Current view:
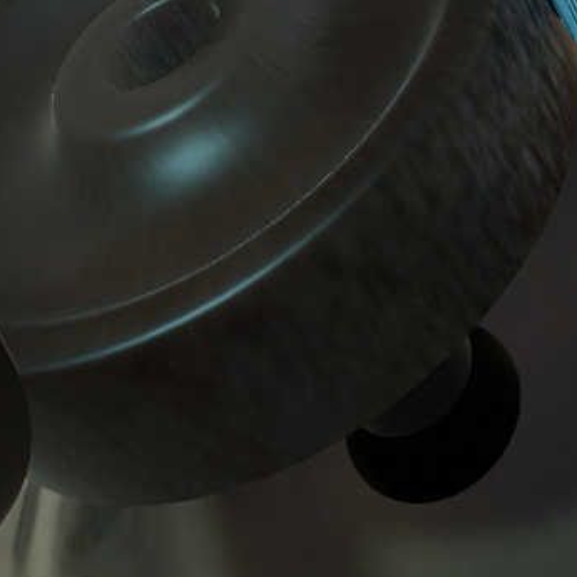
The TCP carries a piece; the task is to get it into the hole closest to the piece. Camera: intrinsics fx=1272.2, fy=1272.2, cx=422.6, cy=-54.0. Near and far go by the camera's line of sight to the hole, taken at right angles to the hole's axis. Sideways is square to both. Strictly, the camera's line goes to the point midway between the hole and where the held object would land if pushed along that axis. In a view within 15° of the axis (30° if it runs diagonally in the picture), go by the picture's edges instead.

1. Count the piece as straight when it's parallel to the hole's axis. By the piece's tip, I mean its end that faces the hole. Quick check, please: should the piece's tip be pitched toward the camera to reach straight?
No
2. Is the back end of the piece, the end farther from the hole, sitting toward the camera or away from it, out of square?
Away from it
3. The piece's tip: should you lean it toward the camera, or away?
away
